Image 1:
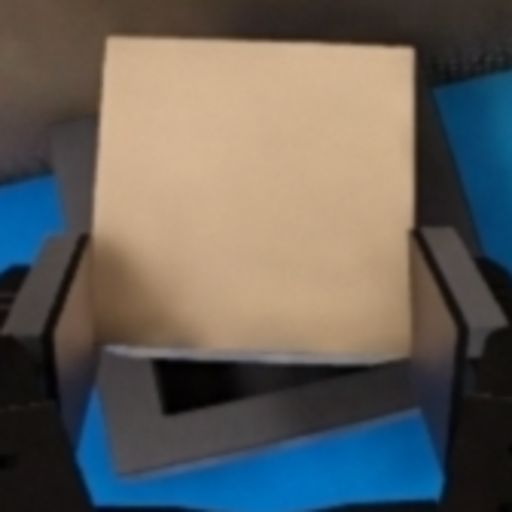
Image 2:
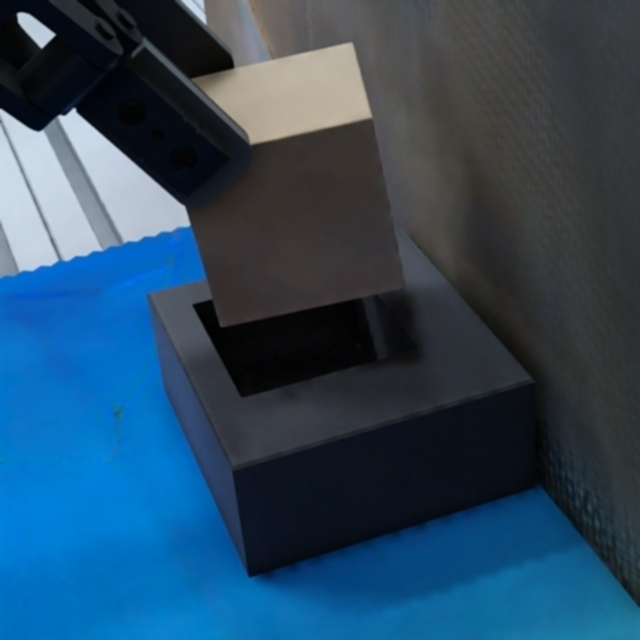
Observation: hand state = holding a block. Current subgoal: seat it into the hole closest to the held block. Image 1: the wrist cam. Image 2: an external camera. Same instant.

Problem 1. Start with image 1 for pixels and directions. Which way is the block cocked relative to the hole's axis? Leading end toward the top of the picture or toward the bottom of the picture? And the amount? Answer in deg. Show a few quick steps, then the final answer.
Leading end at [253, 238]
30 mm back along its center line: [254, 212]
If it were straight, that would be at [255, 192]
The difference has a component of 19.8 px toward the bottom of the picture
At about 5.62 px/mm, that's 19.8 / 5.62 = 3.5 mm
Its upper end leans asin(3.5 / 30) = 7° that way, so its leading end points toward the top of the picture
Answer: up, 7 deg
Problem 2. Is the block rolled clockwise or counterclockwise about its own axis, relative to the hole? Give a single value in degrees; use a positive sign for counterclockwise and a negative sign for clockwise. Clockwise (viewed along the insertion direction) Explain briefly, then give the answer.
Across its leading end, its midline runs from [130, 233] to [375, 242]
Matched to the hole, that would run from [132, 266] to [372, 210]
So it's rolled about 15° clockwise
Answer: -15
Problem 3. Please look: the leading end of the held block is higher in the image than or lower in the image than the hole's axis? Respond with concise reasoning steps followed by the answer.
Leading end at [253, 238], hole at [252, 279]
Gap along the axis ≈ 20.6 mm
Pushed straight in, it lands at [251, 263]
Its miss has a component of 16.2 px toward the top of the picture
Scale that way ≈ 4.47 px/mm
Offset = 16.2 / 4.47 = 3.6 mm
Answer: higher
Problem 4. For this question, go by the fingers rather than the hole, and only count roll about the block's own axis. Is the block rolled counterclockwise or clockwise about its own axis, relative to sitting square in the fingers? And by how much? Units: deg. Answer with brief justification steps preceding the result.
Across its leading end, its midline runs from [130, 233] to [375, 242]
Square in the fingers, that would run from [130, 240] to [375, 236]
So it's rolled about 3° clockwise
Answer: clockwise, 3 deg
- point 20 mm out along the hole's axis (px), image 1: [253, 257]
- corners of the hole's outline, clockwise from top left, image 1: [115, 197], [334, 149], [393, 363], [163, 417]
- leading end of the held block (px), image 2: [307, 260]
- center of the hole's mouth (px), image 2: [300, 325]
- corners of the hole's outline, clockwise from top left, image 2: [191, 304], [352, 262], [418, 348], [241, 398]
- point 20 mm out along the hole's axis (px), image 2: [294, 264]
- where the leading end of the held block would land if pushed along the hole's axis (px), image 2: [313, 323]
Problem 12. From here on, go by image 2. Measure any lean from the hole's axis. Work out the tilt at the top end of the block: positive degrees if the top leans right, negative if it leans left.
-7°
